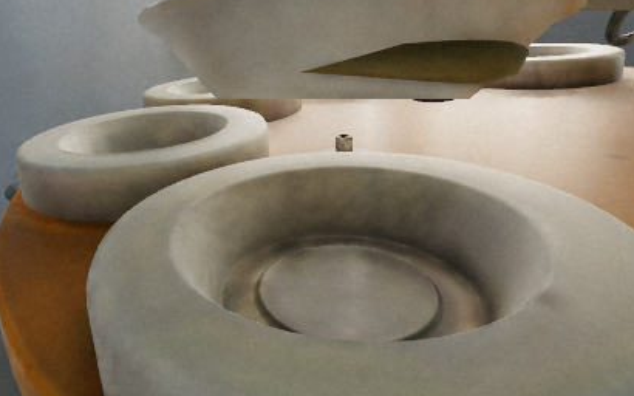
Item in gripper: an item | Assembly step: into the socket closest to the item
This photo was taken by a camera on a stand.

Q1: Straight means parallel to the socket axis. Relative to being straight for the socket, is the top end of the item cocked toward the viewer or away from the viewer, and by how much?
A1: Away from the viewer, 11°
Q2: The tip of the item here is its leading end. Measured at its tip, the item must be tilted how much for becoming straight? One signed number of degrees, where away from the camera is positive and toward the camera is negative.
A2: +11°
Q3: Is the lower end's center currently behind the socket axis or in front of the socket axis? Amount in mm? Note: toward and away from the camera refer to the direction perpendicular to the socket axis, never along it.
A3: behind, 1 mm
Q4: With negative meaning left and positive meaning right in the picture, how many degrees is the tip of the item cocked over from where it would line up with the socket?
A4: -3°
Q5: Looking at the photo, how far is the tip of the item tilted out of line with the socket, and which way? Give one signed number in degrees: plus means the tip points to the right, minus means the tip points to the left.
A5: -3°
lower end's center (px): [335, 98]
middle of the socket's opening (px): [342, 223]
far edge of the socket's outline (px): [340, 165]
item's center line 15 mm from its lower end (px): [336, 19]
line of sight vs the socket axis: 63 degrees
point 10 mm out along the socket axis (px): [341, 178]
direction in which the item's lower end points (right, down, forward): [0.00, 1.00, 0.09]
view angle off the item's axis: 90 degrees
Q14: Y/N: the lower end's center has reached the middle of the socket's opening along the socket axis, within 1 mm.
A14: no
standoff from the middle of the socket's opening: 26 mm
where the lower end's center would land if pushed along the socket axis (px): [339, 222]
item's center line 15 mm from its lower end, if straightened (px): [332, 19]
